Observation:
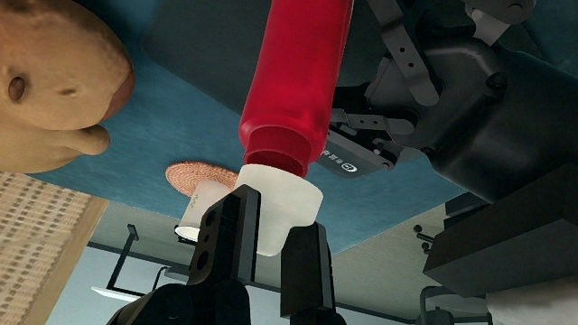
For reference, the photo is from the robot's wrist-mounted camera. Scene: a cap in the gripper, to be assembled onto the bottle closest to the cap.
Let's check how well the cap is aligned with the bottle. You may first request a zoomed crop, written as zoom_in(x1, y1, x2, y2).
zoom_in(200, 110, 360, 270)
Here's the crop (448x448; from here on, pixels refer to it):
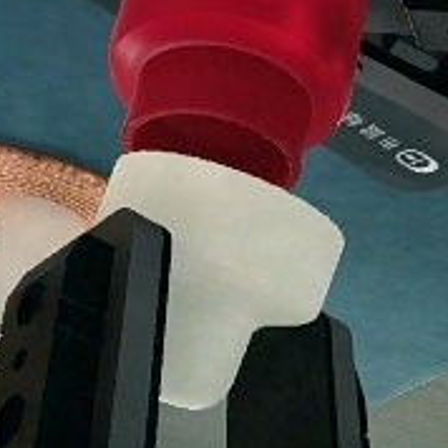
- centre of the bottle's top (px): (210, 160)
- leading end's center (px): (230, 204)
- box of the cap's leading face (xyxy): [117, 149, 345, 252]
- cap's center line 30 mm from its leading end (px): (163, 386)
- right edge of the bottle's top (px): (301, 180)
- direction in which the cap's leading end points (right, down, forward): [0.33, -0.89, 0.32]
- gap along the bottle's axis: 6.2 mm
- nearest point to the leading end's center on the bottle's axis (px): (202, 193)
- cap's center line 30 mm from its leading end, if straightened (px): (191, 387)
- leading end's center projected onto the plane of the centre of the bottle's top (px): (236, 171)

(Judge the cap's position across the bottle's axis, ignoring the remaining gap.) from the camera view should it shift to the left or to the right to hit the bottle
to the left

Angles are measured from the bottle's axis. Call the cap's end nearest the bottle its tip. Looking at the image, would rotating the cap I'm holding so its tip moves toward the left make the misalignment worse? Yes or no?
No

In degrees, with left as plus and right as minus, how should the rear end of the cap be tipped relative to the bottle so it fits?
-8°

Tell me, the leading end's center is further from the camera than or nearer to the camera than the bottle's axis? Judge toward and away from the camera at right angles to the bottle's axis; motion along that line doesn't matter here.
further

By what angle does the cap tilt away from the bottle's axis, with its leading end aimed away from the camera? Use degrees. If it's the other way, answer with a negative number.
-11

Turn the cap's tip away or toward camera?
away
